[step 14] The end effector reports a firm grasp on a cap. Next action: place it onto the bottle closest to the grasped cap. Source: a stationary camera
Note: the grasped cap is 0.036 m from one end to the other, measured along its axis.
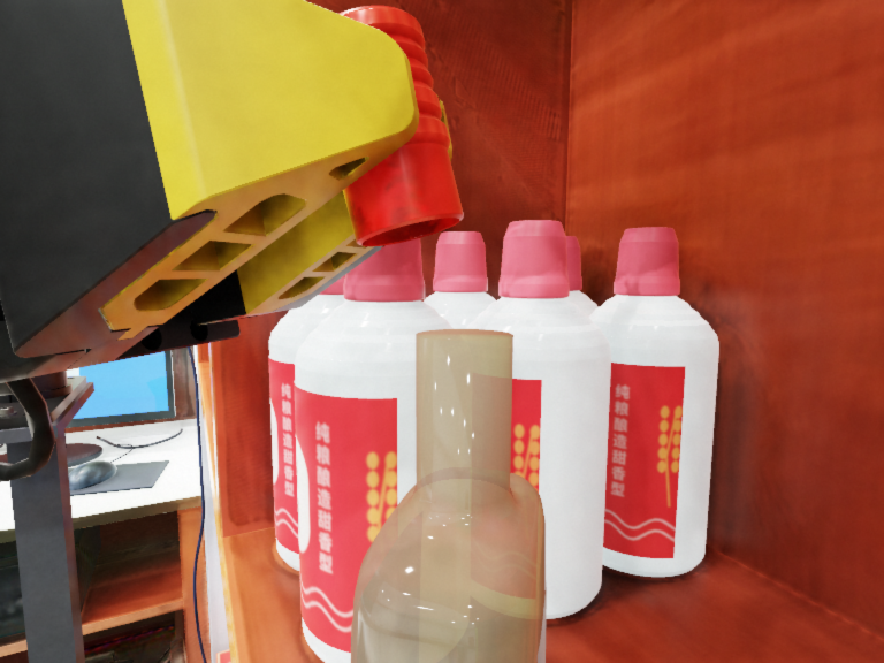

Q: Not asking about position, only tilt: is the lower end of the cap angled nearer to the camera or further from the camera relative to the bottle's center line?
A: nearer
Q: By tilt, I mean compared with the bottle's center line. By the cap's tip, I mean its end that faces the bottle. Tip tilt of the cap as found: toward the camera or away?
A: As found, the tip is tilted 4° toward the camera.
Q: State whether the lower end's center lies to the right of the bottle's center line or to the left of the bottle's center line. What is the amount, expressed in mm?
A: left, 10 mm
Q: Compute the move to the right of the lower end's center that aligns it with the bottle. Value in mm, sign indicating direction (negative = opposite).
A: +10
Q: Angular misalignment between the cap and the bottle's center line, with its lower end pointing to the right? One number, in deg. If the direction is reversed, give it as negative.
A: +14
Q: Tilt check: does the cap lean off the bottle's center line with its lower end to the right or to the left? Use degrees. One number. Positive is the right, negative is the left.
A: +14
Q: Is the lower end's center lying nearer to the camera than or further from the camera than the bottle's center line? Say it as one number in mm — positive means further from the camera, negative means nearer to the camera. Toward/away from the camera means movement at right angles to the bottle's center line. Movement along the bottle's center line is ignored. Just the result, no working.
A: +2
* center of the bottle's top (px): [464, 334]
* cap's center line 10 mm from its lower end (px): [397, 181]
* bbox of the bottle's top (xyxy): [416, 328, 513, 341]
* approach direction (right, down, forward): [0.00, 0.99, 0.12]
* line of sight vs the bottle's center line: 83°
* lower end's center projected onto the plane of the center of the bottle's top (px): [411, 333]
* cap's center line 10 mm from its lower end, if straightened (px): [411, 178]
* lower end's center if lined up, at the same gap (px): [465, 232]
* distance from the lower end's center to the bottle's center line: 10 mm
